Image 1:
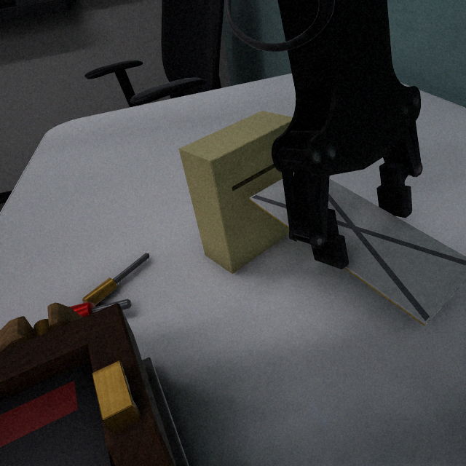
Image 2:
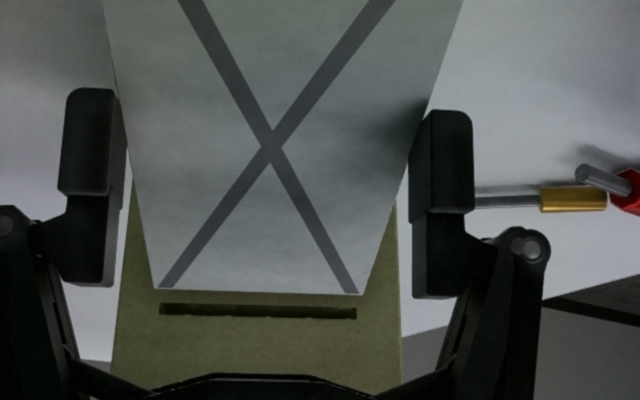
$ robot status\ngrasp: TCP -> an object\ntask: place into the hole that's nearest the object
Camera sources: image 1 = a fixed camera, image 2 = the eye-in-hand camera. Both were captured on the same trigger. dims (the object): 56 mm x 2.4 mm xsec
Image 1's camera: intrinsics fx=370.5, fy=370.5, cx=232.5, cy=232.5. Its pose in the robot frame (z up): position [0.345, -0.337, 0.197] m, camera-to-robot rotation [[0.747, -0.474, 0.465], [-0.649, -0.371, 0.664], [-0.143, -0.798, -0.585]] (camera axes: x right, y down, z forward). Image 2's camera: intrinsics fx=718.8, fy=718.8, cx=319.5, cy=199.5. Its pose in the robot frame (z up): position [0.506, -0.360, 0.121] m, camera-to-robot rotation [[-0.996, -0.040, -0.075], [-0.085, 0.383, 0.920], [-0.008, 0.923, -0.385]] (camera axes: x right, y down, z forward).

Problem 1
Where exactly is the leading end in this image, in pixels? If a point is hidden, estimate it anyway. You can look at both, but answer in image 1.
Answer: (279, 181)
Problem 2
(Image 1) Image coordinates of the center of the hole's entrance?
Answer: (261, 172)
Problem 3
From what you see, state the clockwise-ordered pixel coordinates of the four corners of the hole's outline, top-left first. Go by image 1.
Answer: (231, 187), (288, 155), (288, 159), (232, 191)
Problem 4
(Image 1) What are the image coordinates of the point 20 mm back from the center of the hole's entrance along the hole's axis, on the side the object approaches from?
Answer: (281, 180)
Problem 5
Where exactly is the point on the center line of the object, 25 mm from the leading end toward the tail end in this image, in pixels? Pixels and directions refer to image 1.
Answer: (305, 198)
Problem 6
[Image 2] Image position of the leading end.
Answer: (259, 288)
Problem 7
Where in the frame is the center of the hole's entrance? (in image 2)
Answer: (259, 311)
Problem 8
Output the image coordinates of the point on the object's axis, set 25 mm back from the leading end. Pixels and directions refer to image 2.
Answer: (263, 240)
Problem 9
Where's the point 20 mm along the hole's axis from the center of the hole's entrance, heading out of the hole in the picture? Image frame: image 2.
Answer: (259, 292)
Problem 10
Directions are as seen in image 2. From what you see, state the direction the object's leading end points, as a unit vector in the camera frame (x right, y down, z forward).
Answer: [-0.11, 0.56, 0.82]
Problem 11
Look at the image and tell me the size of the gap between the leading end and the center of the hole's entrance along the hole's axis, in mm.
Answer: 17
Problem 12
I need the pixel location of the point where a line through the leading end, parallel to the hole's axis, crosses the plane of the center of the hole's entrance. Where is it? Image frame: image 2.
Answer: (259, 304)
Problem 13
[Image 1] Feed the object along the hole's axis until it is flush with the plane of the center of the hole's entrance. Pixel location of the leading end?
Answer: (261, 175)
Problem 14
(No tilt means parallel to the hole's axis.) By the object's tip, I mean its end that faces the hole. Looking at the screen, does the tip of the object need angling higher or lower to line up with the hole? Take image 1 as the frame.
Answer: Lower
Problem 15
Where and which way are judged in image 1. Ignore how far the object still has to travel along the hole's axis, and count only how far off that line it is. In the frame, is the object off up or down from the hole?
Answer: down
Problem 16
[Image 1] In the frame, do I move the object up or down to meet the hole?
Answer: up
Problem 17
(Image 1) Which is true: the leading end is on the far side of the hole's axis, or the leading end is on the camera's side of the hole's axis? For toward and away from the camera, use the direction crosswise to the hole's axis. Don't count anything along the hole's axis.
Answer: Far side
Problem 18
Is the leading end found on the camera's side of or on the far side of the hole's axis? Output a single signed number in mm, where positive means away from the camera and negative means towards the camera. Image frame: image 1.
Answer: 1
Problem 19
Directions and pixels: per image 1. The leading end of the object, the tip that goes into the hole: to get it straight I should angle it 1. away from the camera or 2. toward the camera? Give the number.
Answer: 1
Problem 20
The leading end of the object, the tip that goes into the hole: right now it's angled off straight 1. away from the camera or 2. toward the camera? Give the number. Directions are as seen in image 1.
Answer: 2
